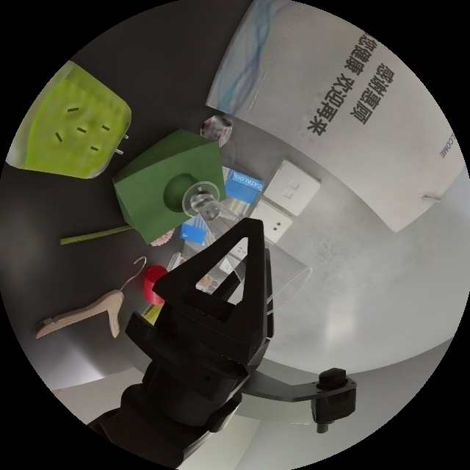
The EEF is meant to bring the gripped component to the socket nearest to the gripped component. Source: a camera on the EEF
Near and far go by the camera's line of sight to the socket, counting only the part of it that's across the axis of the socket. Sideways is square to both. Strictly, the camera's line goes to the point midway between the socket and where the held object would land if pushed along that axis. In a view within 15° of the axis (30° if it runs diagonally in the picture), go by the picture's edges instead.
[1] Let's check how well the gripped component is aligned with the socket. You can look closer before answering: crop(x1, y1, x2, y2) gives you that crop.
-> crop(130, 130, 350, 350)
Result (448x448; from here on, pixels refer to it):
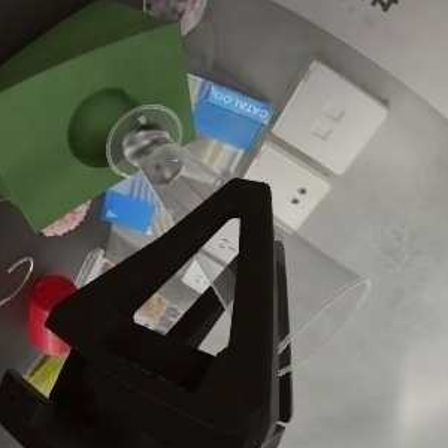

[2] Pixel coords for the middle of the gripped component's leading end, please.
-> [145, 142]

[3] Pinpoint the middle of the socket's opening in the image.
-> [107, 129]

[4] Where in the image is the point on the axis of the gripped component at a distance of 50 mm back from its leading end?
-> [187, 188]

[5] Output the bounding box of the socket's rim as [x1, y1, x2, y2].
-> [67, 87, 143, 168]

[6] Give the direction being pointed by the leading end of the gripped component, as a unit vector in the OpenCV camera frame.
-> [-0.54, -0.58, 0.61]

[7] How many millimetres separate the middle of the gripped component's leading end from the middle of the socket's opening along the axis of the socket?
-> 17.9 mm

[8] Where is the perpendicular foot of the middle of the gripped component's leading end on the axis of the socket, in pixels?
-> [121, 139]

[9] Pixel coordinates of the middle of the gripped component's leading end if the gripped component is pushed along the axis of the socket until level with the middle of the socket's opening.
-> [130, 132]

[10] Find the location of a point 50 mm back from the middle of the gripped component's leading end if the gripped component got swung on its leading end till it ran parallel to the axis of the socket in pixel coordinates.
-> [200, 180]

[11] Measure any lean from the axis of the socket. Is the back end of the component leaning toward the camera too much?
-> Yes

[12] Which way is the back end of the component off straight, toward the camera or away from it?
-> Toward the camera, by 4°.

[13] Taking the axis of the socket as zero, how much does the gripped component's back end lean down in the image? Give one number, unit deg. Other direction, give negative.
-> 8

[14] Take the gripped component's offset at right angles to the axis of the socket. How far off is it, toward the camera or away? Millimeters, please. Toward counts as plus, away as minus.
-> -15.1 mm

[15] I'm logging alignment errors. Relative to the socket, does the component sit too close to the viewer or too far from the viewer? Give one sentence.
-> It sits too far from the viewer.
